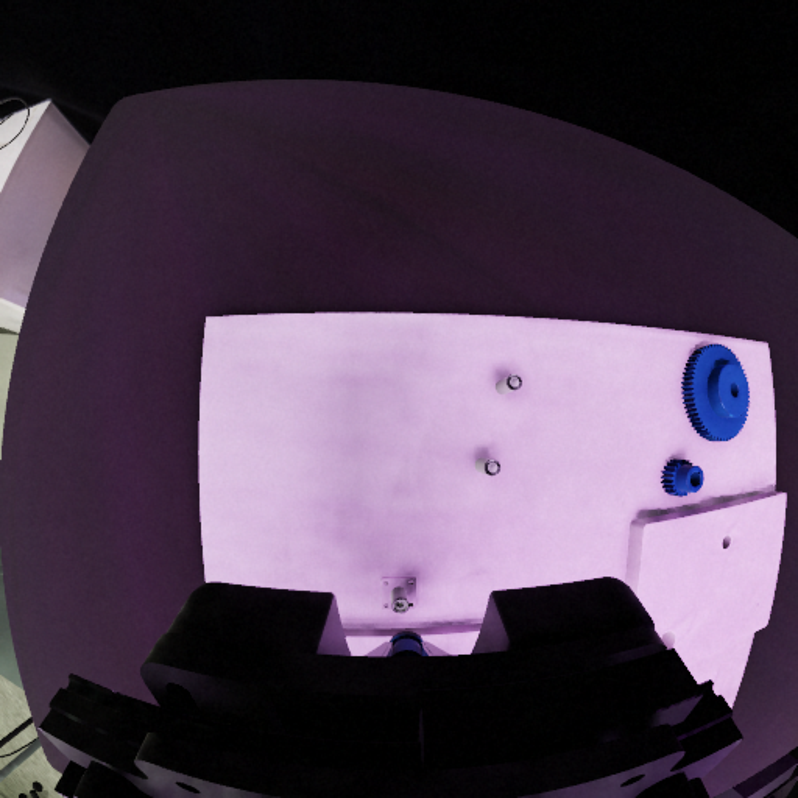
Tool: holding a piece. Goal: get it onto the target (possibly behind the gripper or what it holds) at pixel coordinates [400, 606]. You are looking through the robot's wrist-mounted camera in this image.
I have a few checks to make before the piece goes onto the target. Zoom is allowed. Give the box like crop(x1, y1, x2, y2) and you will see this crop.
crop(340, 570, 500, 730)
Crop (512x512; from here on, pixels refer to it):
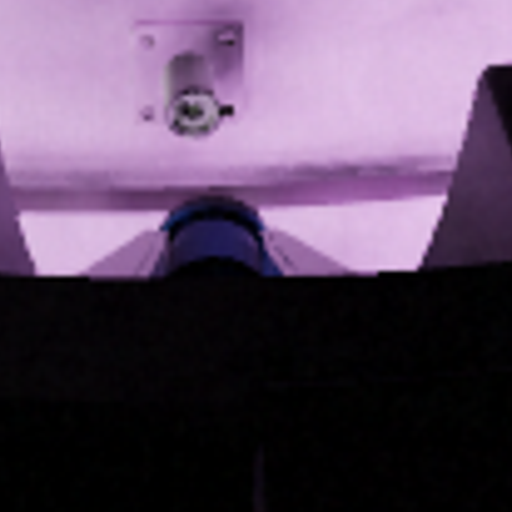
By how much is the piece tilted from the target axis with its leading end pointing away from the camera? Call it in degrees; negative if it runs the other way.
-2
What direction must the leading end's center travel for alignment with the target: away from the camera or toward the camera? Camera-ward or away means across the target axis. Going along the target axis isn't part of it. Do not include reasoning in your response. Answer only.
toward
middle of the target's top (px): (194, 114)
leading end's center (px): (213, 239)
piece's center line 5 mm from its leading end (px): (213, 260)
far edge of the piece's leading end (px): (220, 284)
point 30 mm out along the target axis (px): (208, 209)
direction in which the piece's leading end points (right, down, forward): [0.01, 0.06, 1.00]
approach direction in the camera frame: [-0.05, 0.10, 0.99]
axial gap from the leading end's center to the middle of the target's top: 26.4 mm
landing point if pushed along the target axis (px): (199, 154)
